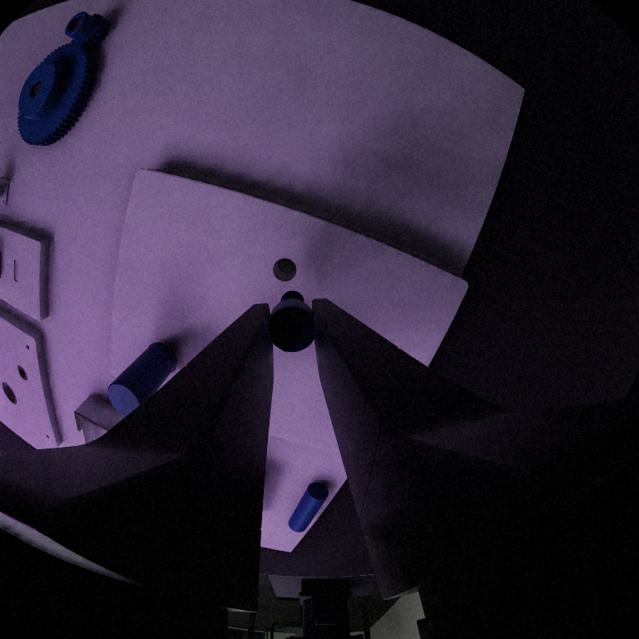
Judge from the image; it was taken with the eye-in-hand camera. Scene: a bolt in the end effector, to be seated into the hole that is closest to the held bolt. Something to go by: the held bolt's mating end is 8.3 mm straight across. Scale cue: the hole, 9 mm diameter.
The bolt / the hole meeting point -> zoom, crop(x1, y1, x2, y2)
crop(220, 230, 350, 360)
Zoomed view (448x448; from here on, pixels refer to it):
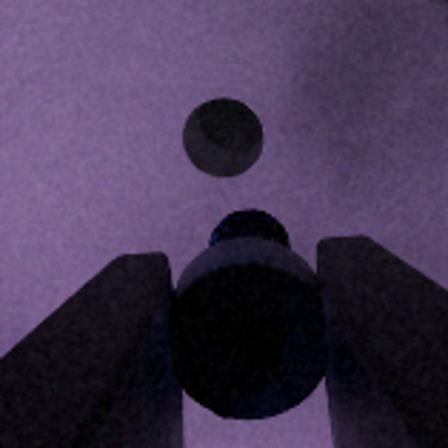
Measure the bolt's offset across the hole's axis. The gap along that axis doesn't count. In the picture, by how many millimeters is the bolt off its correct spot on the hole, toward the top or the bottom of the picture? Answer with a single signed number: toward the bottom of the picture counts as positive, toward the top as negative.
+8.9 mm
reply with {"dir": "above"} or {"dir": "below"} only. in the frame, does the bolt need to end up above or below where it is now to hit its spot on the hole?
{"dir": "above"}
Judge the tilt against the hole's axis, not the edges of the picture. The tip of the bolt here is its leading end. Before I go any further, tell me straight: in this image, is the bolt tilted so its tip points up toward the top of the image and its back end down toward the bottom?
No
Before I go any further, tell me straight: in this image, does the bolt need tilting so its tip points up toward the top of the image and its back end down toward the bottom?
Yes
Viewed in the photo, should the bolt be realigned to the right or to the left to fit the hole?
Left
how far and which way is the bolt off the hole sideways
3.7 mm right
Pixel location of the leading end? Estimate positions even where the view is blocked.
[249, 247]
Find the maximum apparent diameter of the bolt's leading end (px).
81 px
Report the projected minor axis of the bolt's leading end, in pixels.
78 px
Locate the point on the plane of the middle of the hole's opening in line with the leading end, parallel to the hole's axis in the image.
[257, 213]
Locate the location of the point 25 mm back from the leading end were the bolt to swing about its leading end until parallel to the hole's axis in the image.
[227, 340]
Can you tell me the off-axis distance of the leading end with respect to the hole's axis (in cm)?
0.96 cm
